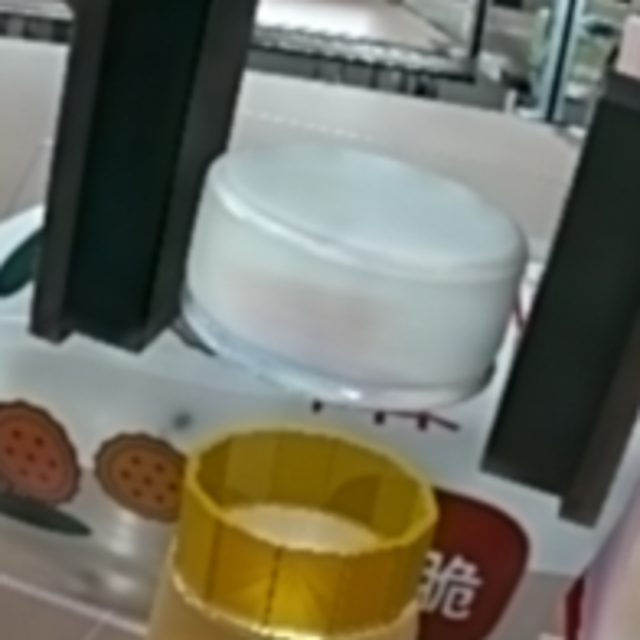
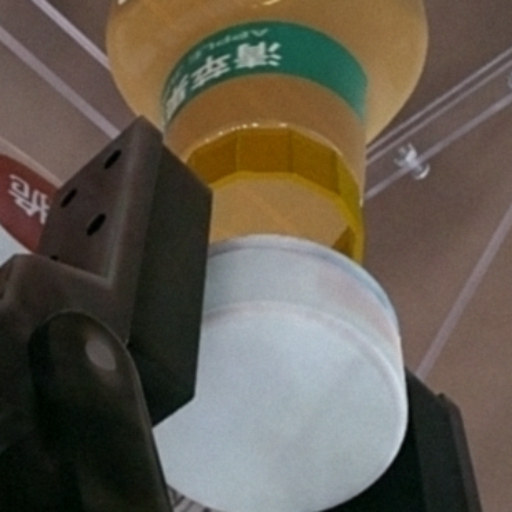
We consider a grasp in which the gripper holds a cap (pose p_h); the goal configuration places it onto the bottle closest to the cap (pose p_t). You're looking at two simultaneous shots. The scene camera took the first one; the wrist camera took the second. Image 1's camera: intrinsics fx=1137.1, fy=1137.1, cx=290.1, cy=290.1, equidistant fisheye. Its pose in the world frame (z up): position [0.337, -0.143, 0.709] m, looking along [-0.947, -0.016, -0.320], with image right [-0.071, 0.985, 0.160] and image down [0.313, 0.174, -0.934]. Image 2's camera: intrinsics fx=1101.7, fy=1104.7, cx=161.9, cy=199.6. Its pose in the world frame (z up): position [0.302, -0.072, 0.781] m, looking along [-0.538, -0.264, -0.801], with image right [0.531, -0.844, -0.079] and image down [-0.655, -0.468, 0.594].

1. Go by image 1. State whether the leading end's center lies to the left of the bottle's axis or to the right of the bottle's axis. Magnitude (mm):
left, 0.2 mm
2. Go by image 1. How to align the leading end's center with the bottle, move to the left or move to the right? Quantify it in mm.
right, 0.2 mm
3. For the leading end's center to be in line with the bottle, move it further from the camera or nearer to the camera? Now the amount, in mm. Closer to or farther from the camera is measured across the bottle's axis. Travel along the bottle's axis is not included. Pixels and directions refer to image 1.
further, 0.5 mm
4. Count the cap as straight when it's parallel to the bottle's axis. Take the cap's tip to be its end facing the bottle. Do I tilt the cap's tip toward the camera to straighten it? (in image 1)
Yes.
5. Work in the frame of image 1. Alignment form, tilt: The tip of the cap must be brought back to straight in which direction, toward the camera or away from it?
The tip must be brought back 4.3° toward the camera.
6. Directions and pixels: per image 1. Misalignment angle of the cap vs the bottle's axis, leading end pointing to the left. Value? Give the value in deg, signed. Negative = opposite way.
3.7
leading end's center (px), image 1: (339, 328)
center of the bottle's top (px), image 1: (311, 483)
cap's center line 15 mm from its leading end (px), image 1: (369, 213)
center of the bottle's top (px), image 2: (263, 252)
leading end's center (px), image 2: (265, 343)
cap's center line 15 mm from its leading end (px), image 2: (264, 412)
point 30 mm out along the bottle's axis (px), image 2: (262, 385)
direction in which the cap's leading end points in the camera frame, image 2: [0.09, -0.51, 0.85]
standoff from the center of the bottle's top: 21.8 mm
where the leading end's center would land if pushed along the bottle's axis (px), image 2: (266, 251)
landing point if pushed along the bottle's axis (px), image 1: (309, 485)
